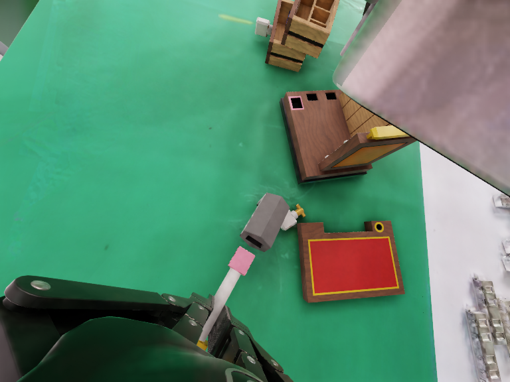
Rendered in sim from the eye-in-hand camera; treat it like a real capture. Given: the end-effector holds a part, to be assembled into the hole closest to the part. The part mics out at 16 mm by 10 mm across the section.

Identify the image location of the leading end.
(246, 251)

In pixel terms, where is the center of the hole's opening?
(254, 241)

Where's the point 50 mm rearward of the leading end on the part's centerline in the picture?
(213, 311)

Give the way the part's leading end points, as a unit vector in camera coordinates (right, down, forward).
[0.48, -0.76, 0.43]

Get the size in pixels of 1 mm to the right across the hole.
1.1

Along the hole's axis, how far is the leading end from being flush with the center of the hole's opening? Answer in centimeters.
1.1 cm

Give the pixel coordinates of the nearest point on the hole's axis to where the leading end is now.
(248, 252)

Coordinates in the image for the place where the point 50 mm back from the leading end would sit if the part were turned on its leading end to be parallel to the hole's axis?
(213, 312)

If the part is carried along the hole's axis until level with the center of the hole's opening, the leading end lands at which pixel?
(252, 240)

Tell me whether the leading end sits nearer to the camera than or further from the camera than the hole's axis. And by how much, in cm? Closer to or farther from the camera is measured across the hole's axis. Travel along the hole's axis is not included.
Can't tell exactly from this view: somewhere between 0.9 cm nearer and 0.1 cm further. I'd look again from closer, or from another side.

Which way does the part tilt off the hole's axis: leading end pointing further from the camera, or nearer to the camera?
nearer

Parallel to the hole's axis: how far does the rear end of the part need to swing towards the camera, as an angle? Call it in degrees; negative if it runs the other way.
10

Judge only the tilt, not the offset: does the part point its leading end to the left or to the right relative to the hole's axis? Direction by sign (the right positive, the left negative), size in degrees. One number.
0

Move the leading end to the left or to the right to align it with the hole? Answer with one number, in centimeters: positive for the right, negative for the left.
0.2

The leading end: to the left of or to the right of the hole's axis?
left

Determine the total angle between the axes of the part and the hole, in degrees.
10°
